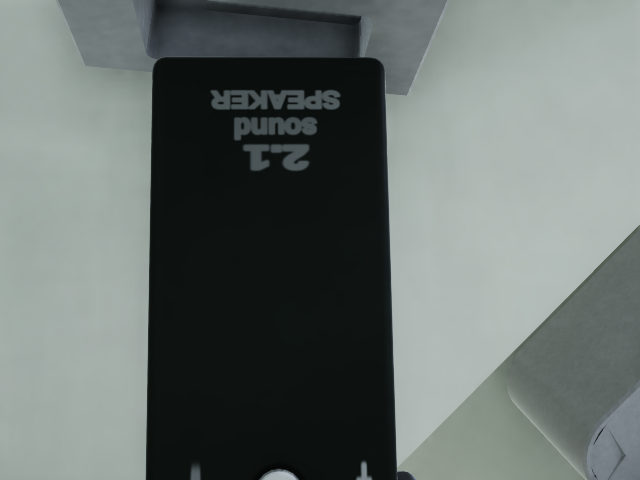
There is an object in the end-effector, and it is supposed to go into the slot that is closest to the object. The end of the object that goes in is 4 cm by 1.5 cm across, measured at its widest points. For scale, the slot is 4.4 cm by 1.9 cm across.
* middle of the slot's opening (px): (254,39)
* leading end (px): (270,71)
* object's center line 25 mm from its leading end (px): (271,206)
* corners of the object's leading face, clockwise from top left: (151,53), (384,54), (373,86), (169,86)
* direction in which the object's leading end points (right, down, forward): [-0.02, -0.99, 0.12]
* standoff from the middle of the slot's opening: 10.2 mm
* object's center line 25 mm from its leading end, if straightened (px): (261,196)
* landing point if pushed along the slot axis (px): (274,25)
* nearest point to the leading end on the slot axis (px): (250,83)

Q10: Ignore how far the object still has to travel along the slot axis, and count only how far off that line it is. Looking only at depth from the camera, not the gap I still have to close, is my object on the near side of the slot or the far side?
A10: It's on the near side.

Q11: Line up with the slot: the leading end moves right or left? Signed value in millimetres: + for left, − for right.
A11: +3.5

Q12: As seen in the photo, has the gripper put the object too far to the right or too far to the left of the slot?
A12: It has put it too far to the right.

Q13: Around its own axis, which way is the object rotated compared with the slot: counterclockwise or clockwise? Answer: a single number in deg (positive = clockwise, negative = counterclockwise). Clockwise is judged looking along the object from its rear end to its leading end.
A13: -3

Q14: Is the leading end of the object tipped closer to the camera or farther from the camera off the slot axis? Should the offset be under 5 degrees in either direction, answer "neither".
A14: closer

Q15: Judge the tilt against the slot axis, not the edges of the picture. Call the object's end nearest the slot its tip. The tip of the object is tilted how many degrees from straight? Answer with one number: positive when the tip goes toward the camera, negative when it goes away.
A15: +13°
